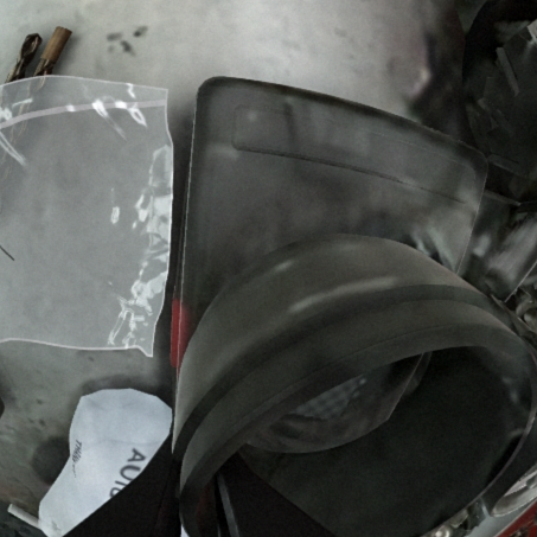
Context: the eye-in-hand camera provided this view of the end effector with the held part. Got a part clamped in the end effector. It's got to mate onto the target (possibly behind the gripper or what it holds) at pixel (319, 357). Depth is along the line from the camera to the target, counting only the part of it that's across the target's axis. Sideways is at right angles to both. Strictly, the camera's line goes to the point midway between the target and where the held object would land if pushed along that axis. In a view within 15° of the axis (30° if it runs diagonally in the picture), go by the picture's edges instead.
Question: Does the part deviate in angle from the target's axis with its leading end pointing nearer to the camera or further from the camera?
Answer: further
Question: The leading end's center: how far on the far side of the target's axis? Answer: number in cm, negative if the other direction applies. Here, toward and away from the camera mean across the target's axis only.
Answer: -0.1
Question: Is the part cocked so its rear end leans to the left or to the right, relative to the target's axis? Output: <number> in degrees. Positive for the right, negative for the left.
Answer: 1.1
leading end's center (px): (327, 370)
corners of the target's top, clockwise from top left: (209, 82), (491, 162), (351, 477), (178, 480)
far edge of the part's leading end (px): (357, 443)
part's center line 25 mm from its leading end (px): (345, 411)
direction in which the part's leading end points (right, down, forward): [0.00, -0.50, 0.87]
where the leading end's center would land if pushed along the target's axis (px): (320, 356)
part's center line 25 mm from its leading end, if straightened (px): (345, 414)
